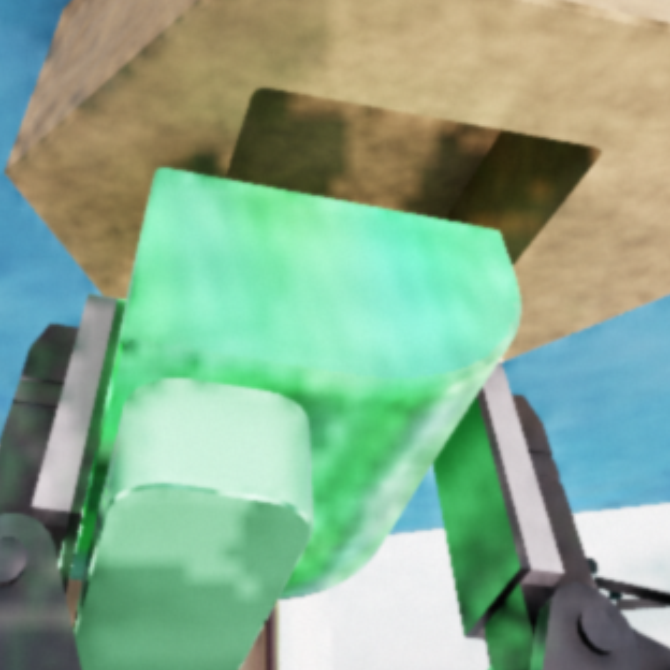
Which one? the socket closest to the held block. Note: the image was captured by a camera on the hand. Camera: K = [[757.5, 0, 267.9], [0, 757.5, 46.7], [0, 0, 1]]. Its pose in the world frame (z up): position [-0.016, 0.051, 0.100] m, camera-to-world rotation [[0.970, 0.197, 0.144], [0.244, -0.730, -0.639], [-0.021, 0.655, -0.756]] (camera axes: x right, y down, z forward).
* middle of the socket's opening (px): (371, 234)
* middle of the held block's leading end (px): (285, 320)
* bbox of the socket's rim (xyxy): [186, 83, 607, 340]
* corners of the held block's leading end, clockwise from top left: (156, 159), (504, 227), (382, 442), (104, 398)
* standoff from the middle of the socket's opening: 13 mm
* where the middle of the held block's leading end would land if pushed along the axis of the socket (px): (286, 262)
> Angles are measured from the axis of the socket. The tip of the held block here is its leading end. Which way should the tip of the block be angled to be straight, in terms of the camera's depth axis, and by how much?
Toward the camera, 9°
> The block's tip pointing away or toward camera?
away
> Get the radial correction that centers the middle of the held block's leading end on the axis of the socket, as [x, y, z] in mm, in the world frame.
[13.7, 14.0, 0.0]
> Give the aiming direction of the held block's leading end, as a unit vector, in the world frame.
[0.03, -0.16, -0.99]
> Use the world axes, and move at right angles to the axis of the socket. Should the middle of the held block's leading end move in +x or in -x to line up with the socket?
+x
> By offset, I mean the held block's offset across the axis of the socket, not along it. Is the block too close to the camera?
No.
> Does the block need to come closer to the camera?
Yes.
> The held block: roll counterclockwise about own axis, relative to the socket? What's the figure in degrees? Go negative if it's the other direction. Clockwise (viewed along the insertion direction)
0
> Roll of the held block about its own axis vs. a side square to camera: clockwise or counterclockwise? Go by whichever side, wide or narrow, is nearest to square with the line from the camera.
clockwise
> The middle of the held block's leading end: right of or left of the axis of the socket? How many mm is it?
left, 17 mm
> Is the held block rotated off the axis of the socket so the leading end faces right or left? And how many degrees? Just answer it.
left, 1°
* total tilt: 9°
